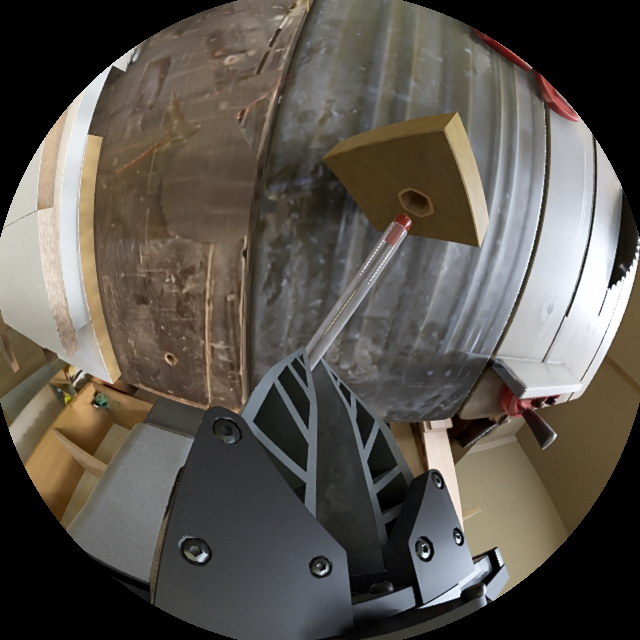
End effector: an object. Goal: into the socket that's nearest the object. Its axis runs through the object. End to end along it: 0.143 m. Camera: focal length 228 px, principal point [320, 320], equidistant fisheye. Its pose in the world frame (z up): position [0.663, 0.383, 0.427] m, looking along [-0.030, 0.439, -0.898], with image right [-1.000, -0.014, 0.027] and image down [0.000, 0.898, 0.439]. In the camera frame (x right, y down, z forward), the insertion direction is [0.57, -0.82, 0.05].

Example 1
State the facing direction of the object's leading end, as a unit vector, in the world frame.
[-0.55, -0.81, -0.20]
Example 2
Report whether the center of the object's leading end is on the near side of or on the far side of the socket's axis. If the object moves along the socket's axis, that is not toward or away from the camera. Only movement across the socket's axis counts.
Far side
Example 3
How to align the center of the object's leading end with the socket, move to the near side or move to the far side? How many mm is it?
Near side, 2.3 mm
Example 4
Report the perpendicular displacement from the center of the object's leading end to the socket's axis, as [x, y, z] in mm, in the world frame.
[0.1, -1.2, 2.0]
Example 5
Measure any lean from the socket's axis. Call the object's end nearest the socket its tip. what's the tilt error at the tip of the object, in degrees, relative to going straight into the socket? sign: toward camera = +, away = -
+12°
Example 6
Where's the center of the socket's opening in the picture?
[415, 202]
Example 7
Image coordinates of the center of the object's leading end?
[406, 217]
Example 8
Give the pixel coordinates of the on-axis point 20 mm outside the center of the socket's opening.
[394, 235]
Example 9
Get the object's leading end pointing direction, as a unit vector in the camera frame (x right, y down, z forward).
[0.56, -0.81, -0.16]
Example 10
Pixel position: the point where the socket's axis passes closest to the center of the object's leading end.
[408, 214]
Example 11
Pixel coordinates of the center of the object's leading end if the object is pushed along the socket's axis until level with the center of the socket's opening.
[413, 205]
